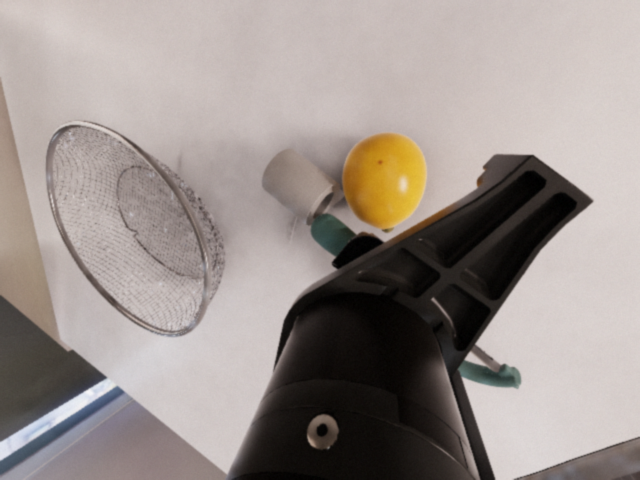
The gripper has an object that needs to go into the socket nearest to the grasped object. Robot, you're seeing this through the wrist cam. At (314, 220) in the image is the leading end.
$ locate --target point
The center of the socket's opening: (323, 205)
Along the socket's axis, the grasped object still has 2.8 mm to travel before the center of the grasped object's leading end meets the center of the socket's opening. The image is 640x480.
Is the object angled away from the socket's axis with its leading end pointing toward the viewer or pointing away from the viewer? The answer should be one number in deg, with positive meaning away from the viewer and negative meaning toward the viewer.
2
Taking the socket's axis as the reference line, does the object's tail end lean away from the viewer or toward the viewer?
Toward
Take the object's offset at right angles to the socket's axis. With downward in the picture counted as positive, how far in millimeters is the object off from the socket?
+13.1 mm
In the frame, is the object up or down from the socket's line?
It's down from the line in the frame.
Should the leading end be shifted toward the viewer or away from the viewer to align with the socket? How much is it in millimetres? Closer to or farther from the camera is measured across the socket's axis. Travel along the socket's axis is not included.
Hard to tell from this view: probably between 5.0 mm toward and 7.0 mm away. A closer look or another angle would help.
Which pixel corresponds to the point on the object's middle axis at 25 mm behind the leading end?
(339, 240)
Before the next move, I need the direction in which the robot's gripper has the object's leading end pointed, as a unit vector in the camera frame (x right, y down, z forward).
[-0.74, -0.63, 0.23]
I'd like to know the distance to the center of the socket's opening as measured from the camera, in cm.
18.2 cm
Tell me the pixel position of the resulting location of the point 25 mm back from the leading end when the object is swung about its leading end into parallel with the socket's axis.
(339, 240)
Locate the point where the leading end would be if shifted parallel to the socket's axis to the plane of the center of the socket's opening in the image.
(312, 218)
